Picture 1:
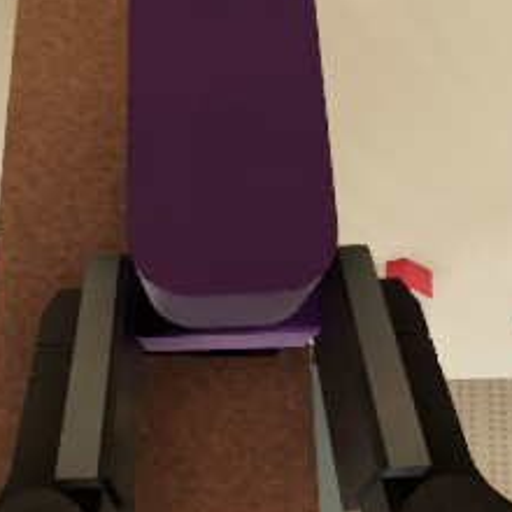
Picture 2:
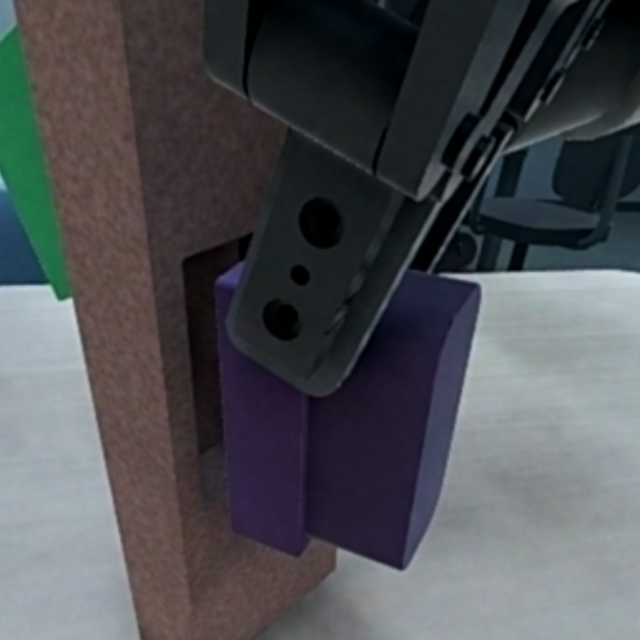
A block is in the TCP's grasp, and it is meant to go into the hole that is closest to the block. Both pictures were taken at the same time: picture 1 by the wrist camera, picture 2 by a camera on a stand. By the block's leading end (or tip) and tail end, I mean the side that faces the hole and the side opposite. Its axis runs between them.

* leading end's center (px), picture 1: [220, 204]
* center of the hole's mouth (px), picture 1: [203, 214]
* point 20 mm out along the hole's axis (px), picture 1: [227, 175]
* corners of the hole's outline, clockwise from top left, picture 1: [132, 81], [266, 99], [279, 357], [124, 354]
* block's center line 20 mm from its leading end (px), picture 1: [222, 159]
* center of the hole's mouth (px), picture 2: [247, 375]
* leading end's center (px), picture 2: [260, 388]
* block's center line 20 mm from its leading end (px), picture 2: [344, 412]
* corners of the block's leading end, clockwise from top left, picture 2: [213, 280], [295, 224], [291, 459], [230, 534]
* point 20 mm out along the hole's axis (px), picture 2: [315, 407]
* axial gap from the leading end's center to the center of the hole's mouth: 6.3 mm
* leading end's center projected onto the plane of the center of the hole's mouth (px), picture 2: [240, 378]
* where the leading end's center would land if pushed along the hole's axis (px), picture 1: [212, 215]
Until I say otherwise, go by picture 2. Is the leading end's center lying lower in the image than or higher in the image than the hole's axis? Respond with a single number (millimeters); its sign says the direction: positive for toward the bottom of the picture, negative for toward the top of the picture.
1.4
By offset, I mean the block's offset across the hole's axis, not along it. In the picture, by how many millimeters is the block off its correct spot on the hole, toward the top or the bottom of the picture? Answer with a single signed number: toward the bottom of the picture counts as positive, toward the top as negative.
+1.4 mm
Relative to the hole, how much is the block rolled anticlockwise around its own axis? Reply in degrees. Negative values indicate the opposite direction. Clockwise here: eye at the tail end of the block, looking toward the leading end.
1.0
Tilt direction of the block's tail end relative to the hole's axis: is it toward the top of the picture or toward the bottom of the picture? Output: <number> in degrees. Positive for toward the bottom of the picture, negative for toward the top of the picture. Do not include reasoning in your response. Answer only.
-8.7
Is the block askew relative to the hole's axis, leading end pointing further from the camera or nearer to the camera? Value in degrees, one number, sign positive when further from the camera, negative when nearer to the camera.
-11.0
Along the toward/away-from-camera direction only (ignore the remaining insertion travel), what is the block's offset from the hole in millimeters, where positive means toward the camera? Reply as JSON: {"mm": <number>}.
{"mm": 1.8}
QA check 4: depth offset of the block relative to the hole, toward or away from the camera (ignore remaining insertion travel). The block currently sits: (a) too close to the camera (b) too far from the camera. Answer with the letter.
a
